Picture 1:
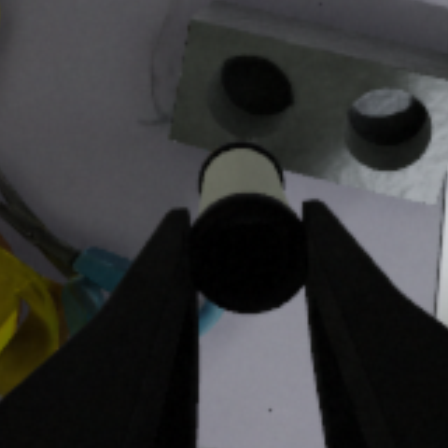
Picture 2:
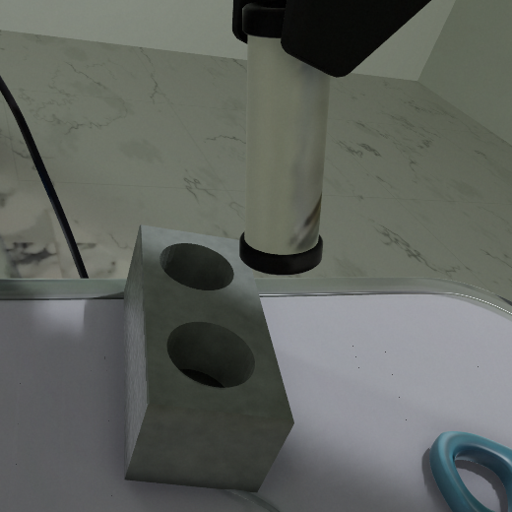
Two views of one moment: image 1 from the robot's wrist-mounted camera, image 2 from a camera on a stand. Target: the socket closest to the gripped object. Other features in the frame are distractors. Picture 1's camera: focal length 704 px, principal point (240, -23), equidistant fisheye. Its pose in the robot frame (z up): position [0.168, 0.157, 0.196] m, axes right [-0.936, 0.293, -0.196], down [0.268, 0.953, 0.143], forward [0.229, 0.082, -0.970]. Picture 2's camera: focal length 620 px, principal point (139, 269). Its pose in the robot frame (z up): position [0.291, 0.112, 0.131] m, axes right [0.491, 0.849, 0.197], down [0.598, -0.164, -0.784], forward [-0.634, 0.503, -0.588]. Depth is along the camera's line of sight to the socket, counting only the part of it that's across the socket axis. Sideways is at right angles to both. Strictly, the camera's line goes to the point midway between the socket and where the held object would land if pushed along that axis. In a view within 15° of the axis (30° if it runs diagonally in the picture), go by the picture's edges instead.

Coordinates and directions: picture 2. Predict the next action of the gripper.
Tilt the gripped object's back end 17 deg right, pivoting on its leading end. Move the gripped object 7 mm left and 9 mm towards the camera. Then push it straight in.
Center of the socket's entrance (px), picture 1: (249, 97)
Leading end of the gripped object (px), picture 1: (241, 180)
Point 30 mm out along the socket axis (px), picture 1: (223, 140)
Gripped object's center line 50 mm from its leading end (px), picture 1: (239, 249)
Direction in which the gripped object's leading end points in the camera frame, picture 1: [0.01, 0.07, 1.00]
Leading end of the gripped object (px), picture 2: (279, 256)
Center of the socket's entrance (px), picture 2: (211, 352)
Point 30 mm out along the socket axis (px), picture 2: (247, 256)
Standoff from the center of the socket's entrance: 28 mm
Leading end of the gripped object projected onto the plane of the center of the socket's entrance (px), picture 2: (244, 342)
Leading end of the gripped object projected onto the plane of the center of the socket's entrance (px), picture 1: (262, 136)
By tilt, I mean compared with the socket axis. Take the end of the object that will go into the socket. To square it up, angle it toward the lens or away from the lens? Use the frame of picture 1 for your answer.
Toward the lens
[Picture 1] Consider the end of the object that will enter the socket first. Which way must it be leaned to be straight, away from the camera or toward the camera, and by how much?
Toward the camera, 16°
